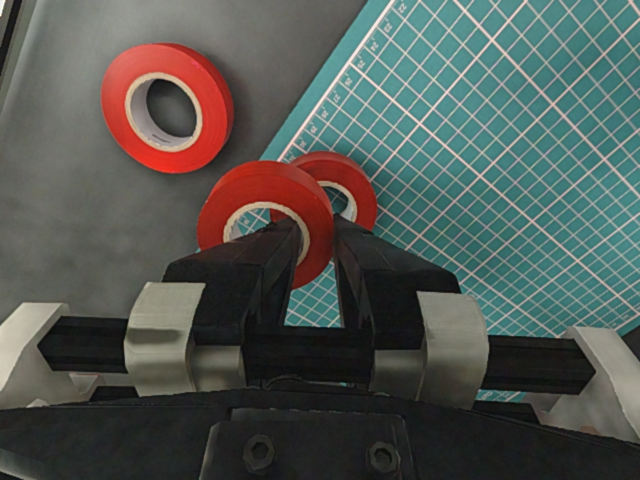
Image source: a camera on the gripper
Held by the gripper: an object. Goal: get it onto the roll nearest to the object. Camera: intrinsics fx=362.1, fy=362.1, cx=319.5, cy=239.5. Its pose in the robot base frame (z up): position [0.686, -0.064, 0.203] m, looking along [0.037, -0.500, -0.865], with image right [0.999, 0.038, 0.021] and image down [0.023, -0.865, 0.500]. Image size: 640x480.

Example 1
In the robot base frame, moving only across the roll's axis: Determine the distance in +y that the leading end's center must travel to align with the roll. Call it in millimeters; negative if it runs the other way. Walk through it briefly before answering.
Move right ≈ 26.4 mm, along [1.00, -0.05, 0.00]
Move away from the camera ≈ 7.2 mm, along [-0.05, -1.00, 0.00]
y: 26.4 × -0.05 + 7.2 × -1.0 = -8.5 mm
So: -8.5

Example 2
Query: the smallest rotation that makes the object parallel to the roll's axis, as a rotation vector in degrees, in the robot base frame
[-1, -1, 0]

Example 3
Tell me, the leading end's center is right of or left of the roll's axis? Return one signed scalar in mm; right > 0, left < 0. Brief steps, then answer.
Leading end at (270, 220), roll at (323, 213)
Gap along the axis ≈ 27.1 mm
Pushed straight on, it lands at (275, 198)
Its miss has a component of 48.1 px left
Scale that way ≈ 1.83 px/mm
Offset = 48.1 / 1.83 = 26.3 mm
So: -26.3

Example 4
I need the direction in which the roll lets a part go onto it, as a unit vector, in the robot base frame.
[0.00, 0.00, -1.00]

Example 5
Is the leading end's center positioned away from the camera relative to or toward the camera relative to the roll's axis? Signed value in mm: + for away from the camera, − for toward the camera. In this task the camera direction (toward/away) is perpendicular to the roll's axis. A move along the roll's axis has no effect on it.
-7.2

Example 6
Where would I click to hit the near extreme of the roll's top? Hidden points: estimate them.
(328, 159)

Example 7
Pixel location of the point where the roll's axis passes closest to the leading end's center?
(324, 237)
